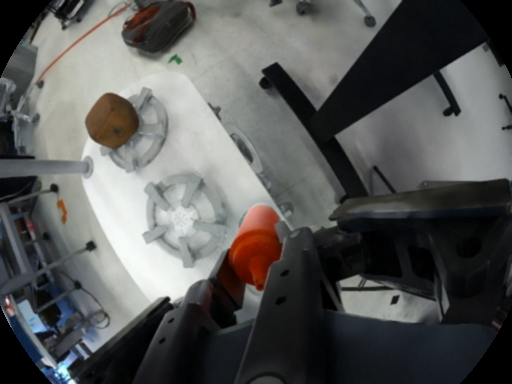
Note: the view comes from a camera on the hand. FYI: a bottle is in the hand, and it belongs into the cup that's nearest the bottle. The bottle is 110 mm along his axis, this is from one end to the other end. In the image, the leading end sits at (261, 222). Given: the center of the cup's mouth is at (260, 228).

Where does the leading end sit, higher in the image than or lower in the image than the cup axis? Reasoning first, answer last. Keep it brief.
Leading end at (261, 222), cup at (260, 228)
Gap along the axis ≈ 15.7 mm
Pushed straight in, it lands at (261, 218)
Its miss has a component of 10.1 px toward the top of the picture
Scale that way ≈ 0.92 px/mm
Offset = 10.1 / 0.92 = 11.0 mm
Final answer: higher
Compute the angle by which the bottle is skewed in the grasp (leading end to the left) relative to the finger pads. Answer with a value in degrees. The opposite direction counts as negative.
-1
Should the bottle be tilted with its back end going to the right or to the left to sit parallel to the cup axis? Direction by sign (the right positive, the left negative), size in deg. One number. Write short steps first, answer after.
Leading end at (261, 222)
50 mm back along its center line: (260, 239)
If it were straight, that would be at (260, 237)
The difference has a component of 0.9 px to the right
At about 1.4 px/mm, that's 0.9 / 1.4 = 0.6 mm
Its back end leans asin(0.6 / 50) = 1° that way, so its leading end points to the left
Final answer: -1
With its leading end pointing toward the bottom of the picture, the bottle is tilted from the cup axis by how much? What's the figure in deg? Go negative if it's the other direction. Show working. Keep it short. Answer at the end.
Leading end at (261, 222)
50 mm back along its center line: (260, 239)
If it were straight, that would be at (260, 237)
The difference has a component of 1.6 px toward the bottom of the picture
At about 1.32 px/mm, that's 1.6 / 1.32 = 1.2 mm
Its back end leans asin(1.2 / 50) = 1° that way, so its leading end points toward the top of the picture
Final answer: -1
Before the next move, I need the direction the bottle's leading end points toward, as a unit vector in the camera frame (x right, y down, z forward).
[0.04, -0.09, 1.00]
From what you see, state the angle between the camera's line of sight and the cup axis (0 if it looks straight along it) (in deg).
15°
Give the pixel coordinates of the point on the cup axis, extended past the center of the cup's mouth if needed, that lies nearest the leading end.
(260, 233)
